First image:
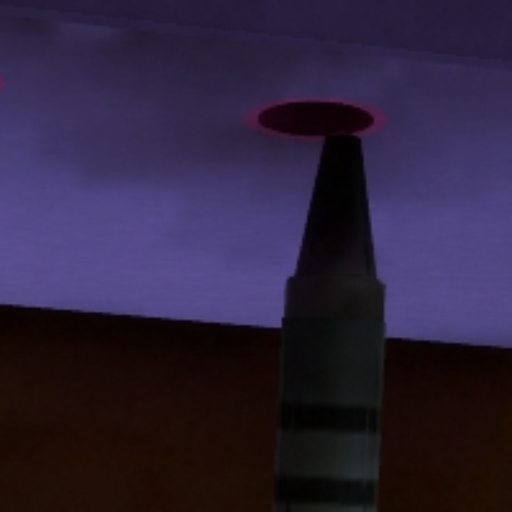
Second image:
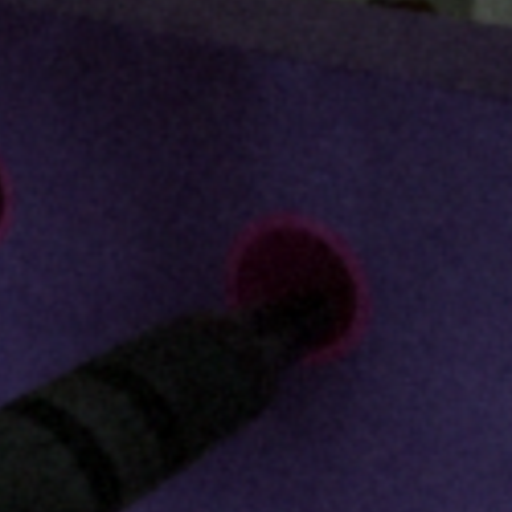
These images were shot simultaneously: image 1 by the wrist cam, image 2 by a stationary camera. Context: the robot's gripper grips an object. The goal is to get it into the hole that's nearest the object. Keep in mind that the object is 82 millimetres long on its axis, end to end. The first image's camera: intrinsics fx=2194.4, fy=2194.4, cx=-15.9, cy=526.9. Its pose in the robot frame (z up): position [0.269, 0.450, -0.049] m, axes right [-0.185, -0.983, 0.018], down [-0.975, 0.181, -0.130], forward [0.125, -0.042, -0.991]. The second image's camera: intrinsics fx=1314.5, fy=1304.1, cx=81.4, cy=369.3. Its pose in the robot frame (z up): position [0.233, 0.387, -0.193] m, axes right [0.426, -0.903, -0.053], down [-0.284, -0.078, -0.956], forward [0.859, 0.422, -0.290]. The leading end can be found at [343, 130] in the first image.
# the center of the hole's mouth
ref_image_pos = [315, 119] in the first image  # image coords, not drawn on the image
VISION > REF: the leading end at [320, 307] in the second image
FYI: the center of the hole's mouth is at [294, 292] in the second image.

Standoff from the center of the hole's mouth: 0.6 mm
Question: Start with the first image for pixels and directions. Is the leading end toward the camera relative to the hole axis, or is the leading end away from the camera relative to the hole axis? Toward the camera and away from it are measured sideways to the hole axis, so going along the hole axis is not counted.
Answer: Away
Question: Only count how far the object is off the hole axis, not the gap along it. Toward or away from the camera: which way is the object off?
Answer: Away from the camera
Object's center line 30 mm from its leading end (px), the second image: [21, 493]
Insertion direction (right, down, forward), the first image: [0.04, -0.99, 0.13]
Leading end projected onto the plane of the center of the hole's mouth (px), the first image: [343, 123]
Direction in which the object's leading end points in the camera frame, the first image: [0.06, -1.00, 0.04]
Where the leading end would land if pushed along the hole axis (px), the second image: [325, 305]
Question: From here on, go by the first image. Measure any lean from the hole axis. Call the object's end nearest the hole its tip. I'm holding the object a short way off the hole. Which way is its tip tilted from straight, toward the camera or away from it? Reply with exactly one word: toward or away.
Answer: toward
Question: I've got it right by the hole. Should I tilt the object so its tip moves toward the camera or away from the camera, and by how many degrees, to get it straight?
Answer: Tip away from the camera, 5°
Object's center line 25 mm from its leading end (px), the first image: [327, 448]
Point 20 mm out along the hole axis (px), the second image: [114, 369]
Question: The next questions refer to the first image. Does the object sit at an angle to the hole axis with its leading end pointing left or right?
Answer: Right
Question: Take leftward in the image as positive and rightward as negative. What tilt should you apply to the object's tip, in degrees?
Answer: 2°
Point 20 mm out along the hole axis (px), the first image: [309, 370]
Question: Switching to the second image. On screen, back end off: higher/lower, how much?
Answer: Lower, 4°
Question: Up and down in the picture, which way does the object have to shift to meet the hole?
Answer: Up
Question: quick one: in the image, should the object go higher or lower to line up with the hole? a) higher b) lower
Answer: a
